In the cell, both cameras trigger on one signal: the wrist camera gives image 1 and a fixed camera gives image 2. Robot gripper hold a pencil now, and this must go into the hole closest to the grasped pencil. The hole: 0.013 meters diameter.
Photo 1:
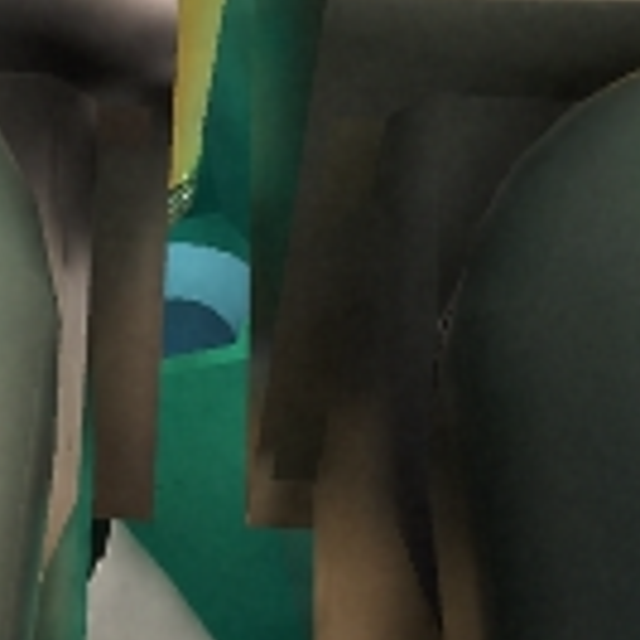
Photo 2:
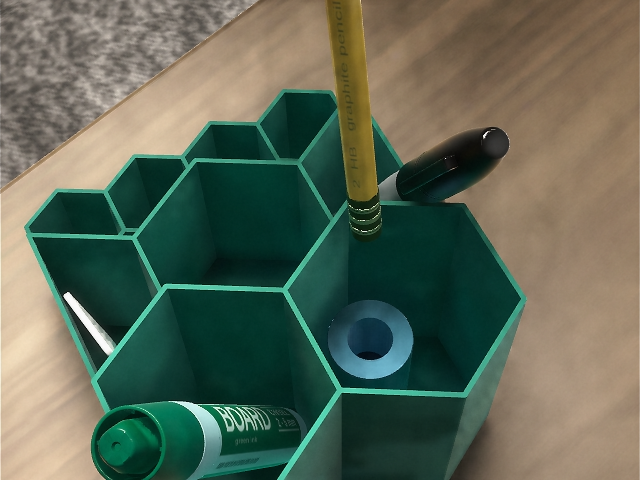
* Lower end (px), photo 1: [143, 186]
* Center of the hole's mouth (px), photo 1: [173, 362]
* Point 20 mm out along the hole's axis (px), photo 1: [149, 280]
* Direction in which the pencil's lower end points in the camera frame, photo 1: [-0.01, 0.36, 0.93]
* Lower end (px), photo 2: [366, 231]
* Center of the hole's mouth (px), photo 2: [370, 338]
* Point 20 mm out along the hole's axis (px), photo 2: [371, 310]
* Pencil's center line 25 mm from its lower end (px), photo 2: [359, 159]
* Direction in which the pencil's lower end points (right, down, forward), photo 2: [0.10, 0.65, 0.75]
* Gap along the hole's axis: 53 mm
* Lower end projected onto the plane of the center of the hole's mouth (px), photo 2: [363, 317]
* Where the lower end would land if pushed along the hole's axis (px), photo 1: [207, 423]
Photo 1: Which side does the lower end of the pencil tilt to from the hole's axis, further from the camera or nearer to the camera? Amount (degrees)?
14 degrees further
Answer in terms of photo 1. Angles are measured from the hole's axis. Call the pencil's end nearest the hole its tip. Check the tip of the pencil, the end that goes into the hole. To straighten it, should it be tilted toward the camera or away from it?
Toward the camera
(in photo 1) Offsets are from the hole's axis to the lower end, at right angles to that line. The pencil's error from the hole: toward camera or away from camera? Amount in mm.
Toward camera, 7 mm.
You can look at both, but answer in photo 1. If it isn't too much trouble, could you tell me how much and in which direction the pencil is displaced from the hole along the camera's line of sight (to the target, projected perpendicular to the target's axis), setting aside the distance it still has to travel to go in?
7 mm toward the camera
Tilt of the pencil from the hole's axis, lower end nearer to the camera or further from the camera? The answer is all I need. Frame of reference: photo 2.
Nearer
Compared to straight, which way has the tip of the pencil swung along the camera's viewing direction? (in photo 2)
Toward the camera
